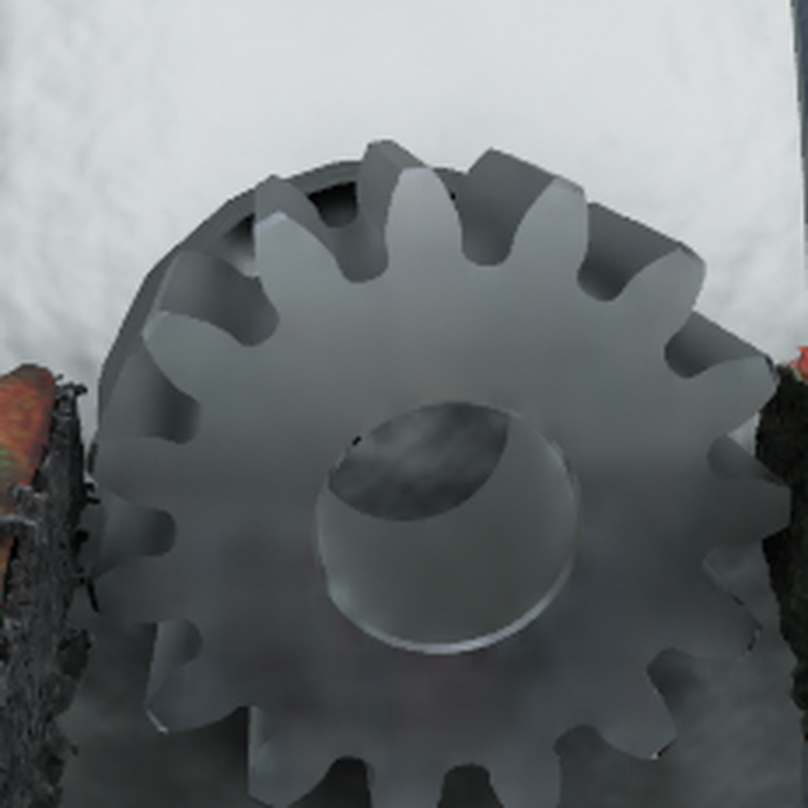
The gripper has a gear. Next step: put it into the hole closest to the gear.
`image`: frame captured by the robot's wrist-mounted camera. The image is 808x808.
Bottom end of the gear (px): (407, 423)
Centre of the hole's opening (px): (371, 435)
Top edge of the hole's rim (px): (366, 158)
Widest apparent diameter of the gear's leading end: 567 px
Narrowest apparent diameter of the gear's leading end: 534 px
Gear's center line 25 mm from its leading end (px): (449, 529)
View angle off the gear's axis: 16°
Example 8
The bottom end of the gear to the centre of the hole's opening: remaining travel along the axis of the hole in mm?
Hard to tell when looking along the axis: roughly 1 to 14 mm. A look from the side would settle it.
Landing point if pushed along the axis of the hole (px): (406, 419)
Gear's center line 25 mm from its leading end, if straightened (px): (416, 441)
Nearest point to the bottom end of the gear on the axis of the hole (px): (371, 439)
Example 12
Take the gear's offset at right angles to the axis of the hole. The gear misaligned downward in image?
No
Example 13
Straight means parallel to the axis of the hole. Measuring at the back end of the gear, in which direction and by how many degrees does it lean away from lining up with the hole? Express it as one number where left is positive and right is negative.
-4°
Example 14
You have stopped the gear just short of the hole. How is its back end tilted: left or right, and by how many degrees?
Right, 4°
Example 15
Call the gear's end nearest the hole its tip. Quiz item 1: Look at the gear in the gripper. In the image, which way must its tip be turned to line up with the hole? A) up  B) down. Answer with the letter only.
B
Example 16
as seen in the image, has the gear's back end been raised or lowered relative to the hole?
it's been lowered.
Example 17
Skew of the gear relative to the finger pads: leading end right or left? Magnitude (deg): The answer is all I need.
0°
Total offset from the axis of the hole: 2.9 mm
